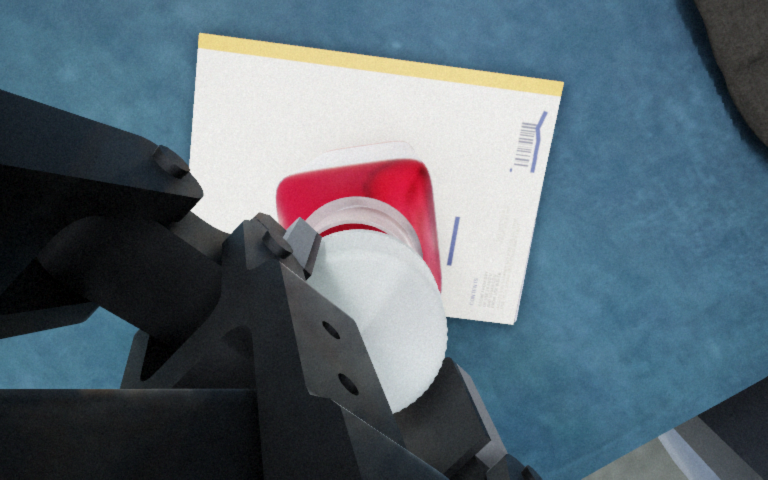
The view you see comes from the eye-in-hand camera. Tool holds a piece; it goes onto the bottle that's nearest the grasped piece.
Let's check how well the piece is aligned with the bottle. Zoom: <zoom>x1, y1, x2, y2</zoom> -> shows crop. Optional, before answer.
<zoom>250, 160, 490, 400</zoom>
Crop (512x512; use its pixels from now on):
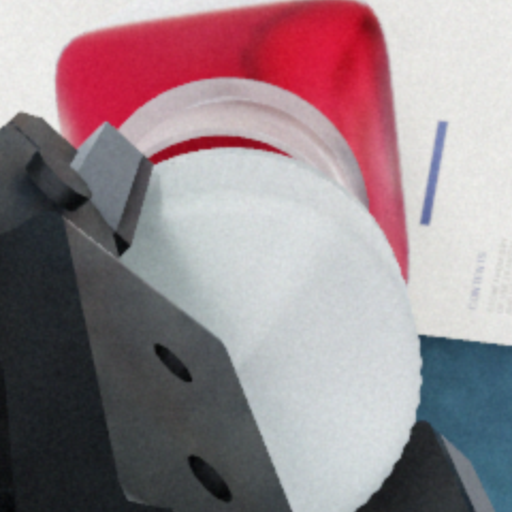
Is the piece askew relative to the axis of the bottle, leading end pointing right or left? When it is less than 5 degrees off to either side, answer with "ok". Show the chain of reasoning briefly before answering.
Leading end at [231, 319]
10 mm back along its center line: [228, 353]
If it were straight, that would be at [228, 351]
The difference has a component of 0.8 px right
At about 9.25 px/mm, that's 0.8 / 9.25 = 0.1 mm
Its tail end leans asin(0.1 / 10) = 1° that way, so its leading end points left
Final answer: ok
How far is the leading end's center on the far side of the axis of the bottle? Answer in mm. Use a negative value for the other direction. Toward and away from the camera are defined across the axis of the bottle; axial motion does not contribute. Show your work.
Leading end at [231, 319], bottle at [221, 260]
Gap along the axis ≈ 14.1 mm
Pushed straight on, it lands at [236, 281]
Its miss has a component of 19.1 px away from the camera
Scale that way ≈ 7.51 px/mm
Offset = 19.1 / 7.51 = 2.5 mm
Final answer: 2.5
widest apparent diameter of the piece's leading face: 348 px
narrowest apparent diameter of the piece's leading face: 331 px
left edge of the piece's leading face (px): [54, 296]
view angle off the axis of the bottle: 17 degrees
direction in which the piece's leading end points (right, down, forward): [-0.01, -0.24, 0.97]
